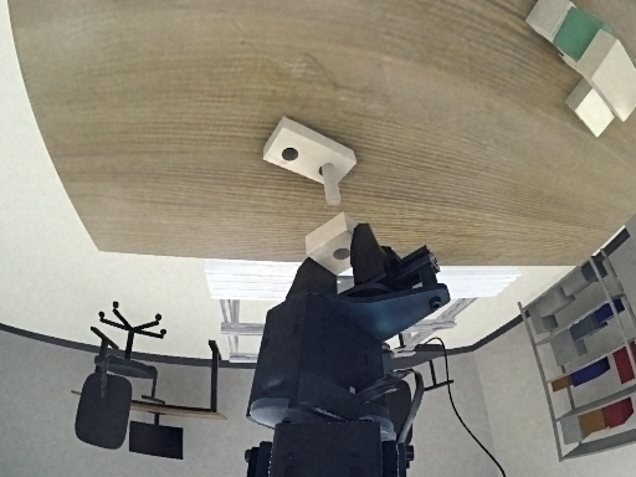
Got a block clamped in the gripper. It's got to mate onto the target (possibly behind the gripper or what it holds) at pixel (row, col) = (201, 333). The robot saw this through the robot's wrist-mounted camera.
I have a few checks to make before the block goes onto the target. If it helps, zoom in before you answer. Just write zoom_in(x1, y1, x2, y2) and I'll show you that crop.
zoom_in(320, 150, 450, 280)
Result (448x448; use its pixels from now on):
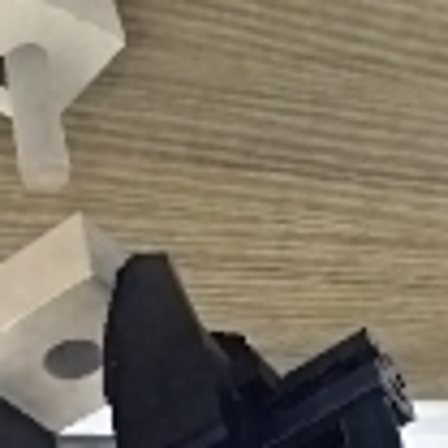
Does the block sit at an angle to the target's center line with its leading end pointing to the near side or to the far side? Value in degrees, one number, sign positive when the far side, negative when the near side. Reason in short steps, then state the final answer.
Leading end at (62, 296)
10 mm back along its center line: (69, 338)
If it were straight, that would be at (69, 342)
The difference has a component of 3.8 px to the near side
At about 3.31 px/mm, that's 3.8 / 3.31 = 1.1 mm
Its back end leans asin(1.1 / 10) = 6° that way, so its leading end points to the far side
Answer: 6
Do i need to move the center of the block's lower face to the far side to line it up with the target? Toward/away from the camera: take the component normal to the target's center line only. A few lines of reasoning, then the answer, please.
Leading end at (62, 296), target at (46, 177)
Gap along the axis ≈ 20.5 mm
Pushed straight on, it lands at (49, 211)
Its miss has a component of 34.0 px to the far side
Scale that way ≈ 3.63 px/mm
Offset = 34.0 / 3.63 = 9.4 mm
Answer: no
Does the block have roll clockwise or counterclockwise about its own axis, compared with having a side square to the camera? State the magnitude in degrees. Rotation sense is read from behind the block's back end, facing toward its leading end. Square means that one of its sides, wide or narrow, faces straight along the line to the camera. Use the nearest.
counterclockwise, 31°
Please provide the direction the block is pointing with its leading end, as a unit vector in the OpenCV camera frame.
[-0.08, -0.72, 0.69]
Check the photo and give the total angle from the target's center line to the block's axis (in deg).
7°
